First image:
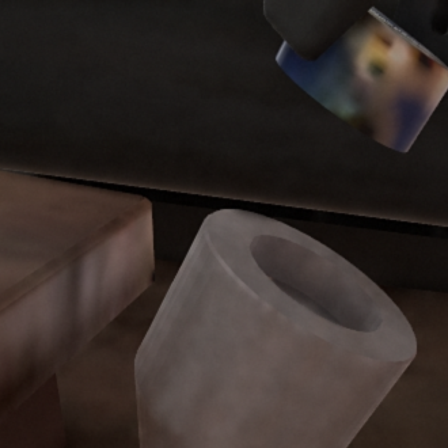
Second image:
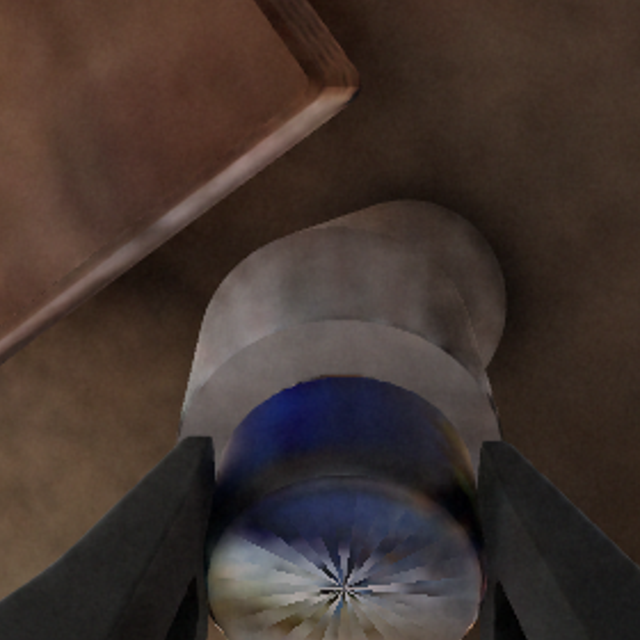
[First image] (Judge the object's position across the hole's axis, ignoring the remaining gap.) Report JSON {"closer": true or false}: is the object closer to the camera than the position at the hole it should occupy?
{"closer": false}
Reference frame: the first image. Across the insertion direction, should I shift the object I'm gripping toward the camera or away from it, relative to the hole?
I should shift it toward the camera.
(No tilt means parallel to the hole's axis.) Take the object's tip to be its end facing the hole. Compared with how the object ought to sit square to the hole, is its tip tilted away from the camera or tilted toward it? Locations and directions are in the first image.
Away from the camera
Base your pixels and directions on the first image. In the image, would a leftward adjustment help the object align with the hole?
No
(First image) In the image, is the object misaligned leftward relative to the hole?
Yes
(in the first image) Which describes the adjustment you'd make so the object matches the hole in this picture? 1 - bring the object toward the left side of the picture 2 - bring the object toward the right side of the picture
2
